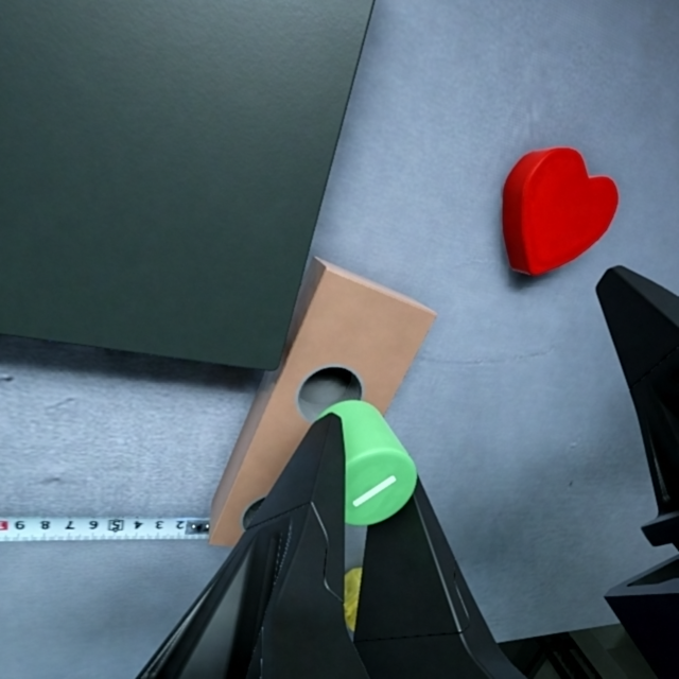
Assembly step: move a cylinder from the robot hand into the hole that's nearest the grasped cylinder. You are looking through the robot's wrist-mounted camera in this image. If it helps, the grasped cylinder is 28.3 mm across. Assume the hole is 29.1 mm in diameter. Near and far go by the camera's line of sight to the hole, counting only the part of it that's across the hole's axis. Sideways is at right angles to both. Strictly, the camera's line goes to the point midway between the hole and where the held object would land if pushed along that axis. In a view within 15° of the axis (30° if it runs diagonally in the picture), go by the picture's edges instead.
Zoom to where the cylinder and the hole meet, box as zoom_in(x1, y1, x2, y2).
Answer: zoom_in(220, 320, 440, 540)
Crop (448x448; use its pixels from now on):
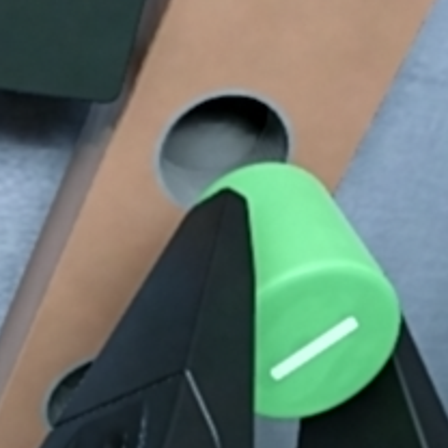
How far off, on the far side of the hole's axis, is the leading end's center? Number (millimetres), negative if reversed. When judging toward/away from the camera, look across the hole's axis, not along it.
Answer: -4
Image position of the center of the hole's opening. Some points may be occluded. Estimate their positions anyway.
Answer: [225, 154]
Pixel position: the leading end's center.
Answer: [256, 229]
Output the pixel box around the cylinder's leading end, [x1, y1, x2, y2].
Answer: [178, 159, 329, 294]
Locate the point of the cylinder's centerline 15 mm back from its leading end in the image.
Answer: [283, 285]
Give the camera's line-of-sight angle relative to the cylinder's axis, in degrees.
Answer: 40
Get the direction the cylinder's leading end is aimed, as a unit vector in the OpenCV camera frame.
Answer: [-0.28, -0.36, 0.89]
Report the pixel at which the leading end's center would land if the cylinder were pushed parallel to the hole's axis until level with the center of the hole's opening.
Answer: [217, 143]
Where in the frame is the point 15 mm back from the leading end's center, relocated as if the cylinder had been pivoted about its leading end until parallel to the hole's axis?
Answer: [281, 286]
